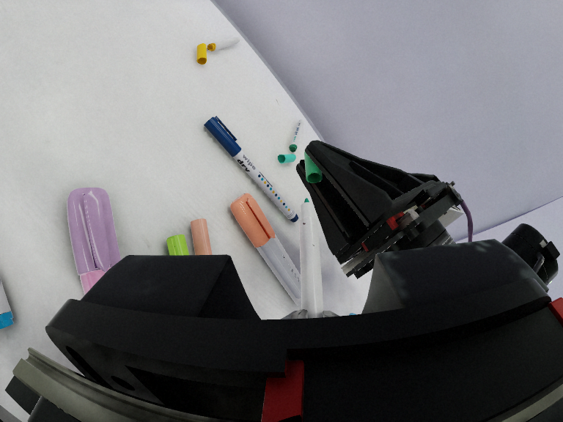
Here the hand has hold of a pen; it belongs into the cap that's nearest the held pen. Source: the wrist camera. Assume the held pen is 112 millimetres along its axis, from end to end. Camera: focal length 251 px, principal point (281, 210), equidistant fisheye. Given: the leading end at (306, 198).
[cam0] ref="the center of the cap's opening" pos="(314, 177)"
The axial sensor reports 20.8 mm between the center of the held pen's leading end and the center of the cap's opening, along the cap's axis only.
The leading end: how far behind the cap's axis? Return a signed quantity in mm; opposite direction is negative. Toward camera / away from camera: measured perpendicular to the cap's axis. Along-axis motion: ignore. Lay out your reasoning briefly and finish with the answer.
Leading end at (306, 198), cap at (314, 177)
Gap along the axis ≈ 20.8 mm
Pushed straight in, it lands at (304, 176)
Its miss has a component of 2.0 px toward the viewer
Scale that way ≈ 0.97 px/mm
Offset = 2.0 / 0.97 = 2.1 mm
Answer: -2.1
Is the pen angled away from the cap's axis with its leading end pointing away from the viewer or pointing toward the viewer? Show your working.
If it were straight, the pen would be seen about 49° from end-on
It's seen about 55° from end-on
Its rear end leans 55 - 49 = 6° away from the viewer, so its leading end points toward the viewer
Answer: Toward
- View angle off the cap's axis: 44°
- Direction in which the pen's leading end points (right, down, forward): [0.00, -0.84, 0.54]
